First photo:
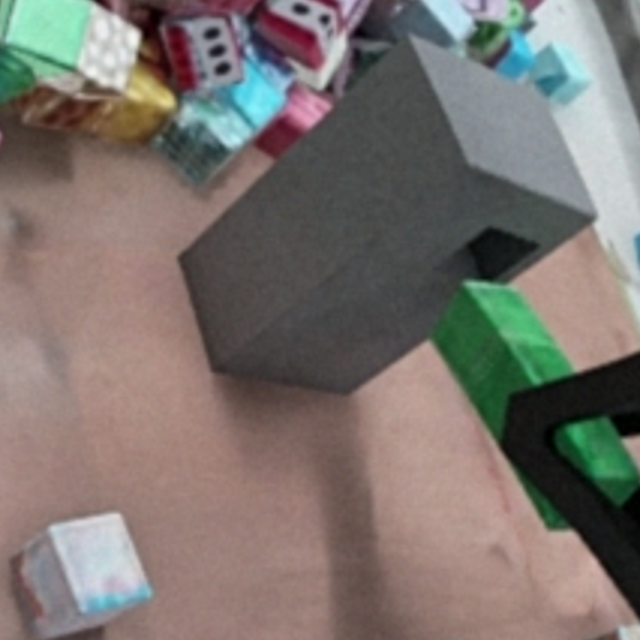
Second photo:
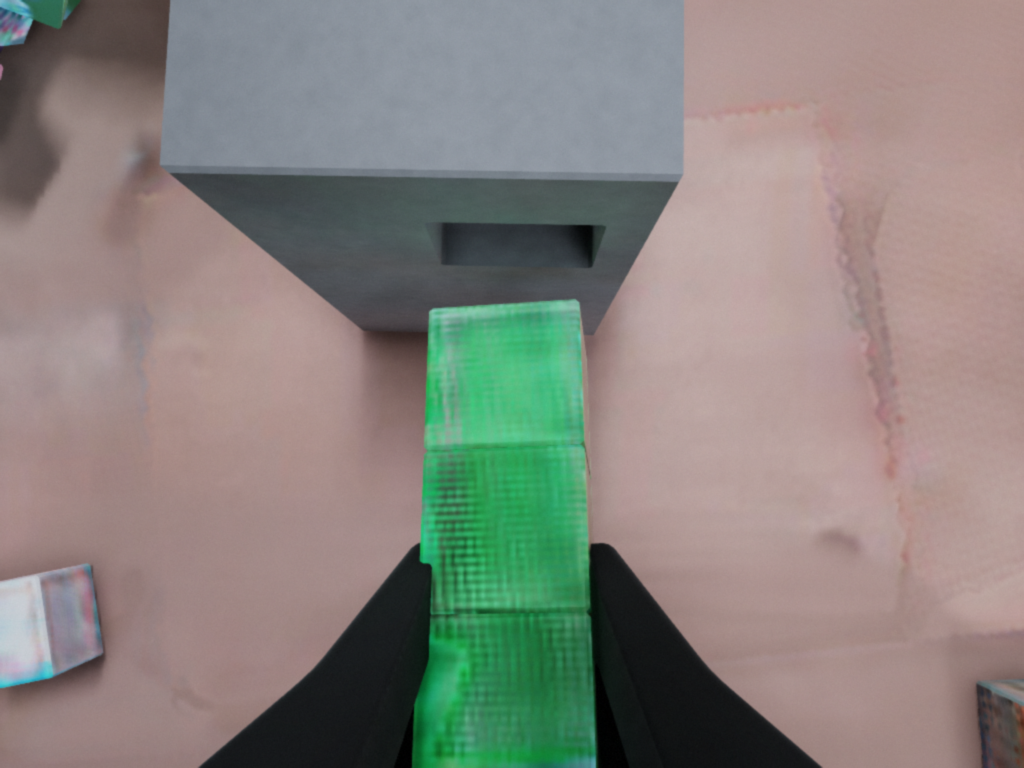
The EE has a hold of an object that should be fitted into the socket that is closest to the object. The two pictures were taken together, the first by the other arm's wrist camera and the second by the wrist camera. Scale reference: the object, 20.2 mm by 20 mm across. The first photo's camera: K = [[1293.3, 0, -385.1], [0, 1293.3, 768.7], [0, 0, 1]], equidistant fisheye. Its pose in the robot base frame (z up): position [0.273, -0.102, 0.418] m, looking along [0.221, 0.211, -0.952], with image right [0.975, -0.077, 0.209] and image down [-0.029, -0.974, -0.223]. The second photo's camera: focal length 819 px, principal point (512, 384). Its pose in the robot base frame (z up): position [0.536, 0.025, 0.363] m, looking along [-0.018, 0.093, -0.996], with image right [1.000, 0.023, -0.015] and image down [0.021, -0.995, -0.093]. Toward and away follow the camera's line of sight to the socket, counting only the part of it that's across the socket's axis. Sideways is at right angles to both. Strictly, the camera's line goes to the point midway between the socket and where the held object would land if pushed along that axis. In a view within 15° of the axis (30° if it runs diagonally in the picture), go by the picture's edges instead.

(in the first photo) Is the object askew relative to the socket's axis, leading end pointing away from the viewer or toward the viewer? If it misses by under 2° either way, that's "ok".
away
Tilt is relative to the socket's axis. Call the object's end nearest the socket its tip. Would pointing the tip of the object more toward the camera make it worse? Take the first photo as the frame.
No
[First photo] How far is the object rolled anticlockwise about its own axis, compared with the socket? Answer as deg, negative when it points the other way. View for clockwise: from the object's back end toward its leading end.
7
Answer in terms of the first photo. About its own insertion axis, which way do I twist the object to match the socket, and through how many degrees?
Clockwise, through 7 degrees.
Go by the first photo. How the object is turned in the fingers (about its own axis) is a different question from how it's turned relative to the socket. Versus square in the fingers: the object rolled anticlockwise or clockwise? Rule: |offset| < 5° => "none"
anticlockwise
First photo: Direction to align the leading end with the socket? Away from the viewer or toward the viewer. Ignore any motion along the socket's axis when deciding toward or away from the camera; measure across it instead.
toward
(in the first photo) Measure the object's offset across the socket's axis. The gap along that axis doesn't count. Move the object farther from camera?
No
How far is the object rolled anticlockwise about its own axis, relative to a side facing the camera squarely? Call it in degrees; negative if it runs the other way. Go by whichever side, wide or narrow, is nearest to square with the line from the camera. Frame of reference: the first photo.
32
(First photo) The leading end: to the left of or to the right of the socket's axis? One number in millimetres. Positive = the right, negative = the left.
-9
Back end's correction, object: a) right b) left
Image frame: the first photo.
b
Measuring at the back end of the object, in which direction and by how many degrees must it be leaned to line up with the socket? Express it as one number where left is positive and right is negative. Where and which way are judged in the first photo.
+14°
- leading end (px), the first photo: (472, 311)
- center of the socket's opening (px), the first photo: (487, 257)
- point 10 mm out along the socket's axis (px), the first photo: (500, 292)
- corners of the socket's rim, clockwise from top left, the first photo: (431, 270), (489, 225), (542, 245), (485, 286)
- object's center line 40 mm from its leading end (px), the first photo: (555, 436)
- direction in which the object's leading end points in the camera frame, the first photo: [-0.16, -0.87, 0.46]
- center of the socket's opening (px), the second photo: (515, 247)
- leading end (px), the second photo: (512, 333)
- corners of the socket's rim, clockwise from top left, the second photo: (423, 222), (607, 225), (591, 268), (441, 265)
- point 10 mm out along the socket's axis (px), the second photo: (514, 321)
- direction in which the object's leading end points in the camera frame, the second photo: [0.00, -0.93, 0.36]
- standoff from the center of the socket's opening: 10 mm
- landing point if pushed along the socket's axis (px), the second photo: (514, 265)
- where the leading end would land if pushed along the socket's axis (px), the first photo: (459, 277)
